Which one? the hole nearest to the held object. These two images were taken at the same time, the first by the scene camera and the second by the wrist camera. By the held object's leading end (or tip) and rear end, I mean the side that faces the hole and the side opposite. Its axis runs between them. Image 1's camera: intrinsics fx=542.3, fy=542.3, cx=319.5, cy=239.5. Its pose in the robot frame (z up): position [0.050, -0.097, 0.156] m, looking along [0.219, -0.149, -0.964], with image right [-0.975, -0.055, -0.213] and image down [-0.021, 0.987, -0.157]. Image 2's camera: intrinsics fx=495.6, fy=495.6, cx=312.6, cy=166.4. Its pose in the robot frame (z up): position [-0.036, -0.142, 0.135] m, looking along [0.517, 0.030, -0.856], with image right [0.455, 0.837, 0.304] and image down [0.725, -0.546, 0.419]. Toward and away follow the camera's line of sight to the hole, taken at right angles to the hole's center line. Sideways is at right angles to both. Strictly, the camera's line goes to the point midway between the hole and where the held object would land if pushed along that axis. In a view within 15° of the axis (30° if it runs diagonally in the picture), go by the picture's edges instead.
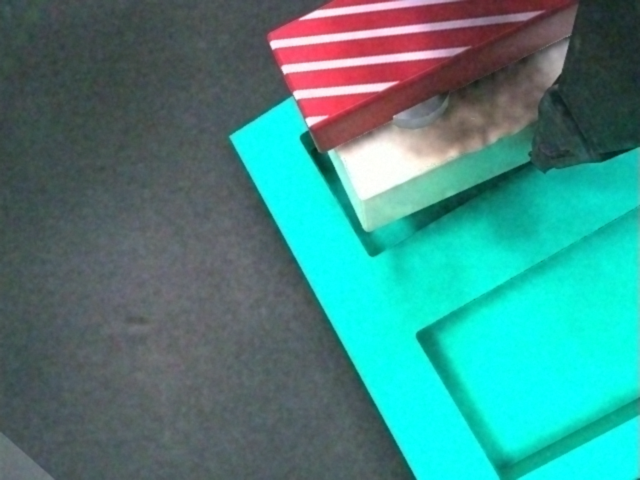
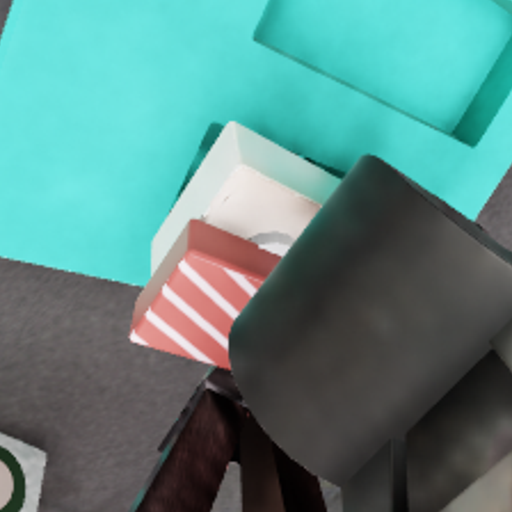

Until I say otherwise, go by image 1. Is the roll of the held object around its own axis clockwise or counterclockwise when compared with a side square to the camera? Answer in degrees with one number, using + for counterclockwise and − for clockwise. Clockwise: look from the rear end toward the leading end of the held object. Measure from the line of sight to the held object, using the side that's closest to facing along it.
34.2
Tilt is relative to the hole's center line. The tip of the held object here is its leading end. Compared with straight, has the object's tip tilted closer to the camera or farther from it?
Closer to the camera.
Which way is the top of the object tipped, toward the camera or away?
away
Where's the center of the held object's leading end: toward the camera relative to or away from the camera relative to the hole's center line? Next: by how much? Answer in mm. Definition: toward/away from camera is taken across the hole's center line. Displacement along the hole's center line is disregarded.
toward, 0.7 mm
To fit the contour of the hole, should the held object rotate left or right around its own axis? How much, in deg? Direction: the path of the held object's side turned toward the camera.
right, 5.7°
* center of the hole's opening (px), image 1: (459, 118)
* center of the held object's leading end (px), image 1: (480, 103)
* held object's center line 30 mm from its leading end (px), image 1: (494, 13)
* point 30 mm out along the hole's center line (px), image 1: (464, 61)
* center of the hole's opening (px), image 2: (305, 228)
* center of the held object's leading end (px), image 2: (315, 239)
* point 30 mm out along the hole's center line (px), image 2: (344, 297)
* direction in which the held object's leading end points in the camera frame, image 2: [-0.19, -0.48, 0.86]
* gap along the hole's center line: 12.0 mm
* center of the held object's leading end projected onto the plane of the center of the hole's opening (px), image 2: (302, 215)
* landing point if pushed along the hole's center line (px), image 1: (476, 123)
